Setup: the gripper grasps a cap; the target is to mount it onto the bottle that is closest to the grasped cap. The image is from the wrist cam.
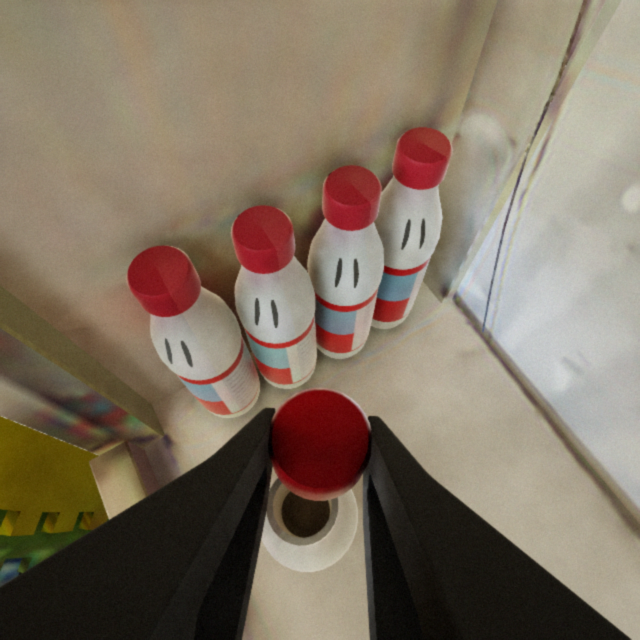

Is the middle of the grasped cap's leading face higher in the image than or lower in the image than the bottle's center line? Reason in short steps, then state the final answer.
Lower end at (319, 448), bottle at (302, 505)
Gap along the axis ≈ 22.4 mm
Pushed straight on, it lands at (319, 462)
Its miss has a component of 42.8 px toward the top of the picture
Scale that way ≈ 3.56 px/mm
Offset = 42.8 / 3.56 = 12.0 mm
=> higher
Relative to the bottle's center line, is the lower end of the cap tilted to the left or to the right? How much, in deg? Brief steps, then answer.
Lower end at (319, 448)
10 mm back along its center line: (319, 440)
If it were straight, that would be at (319, 441)
The difference has a component of 0.8 px to the right
At about 4.2 px/mm, that's 0.8 / 4.2 = 0.2 mm
Its tail end leans asin(0.2 / 10) = 1° that way, so its lower end points to the left
=> 1° left
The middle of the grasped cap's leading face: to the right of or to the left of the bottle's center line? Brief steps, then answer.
Lower end at (319, 448), bottle at (302, 505)
Gap along the axis ≈ 22.4 mm
Pushed straight on, it lands at (319, 462)
Its miss has a component of 17.0 px to the right
Scale that way ≈ 3.35 px/mm
Offset = 17.0 / 3.35 = 5.1 mm
=> right
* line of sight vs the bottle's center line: 4°
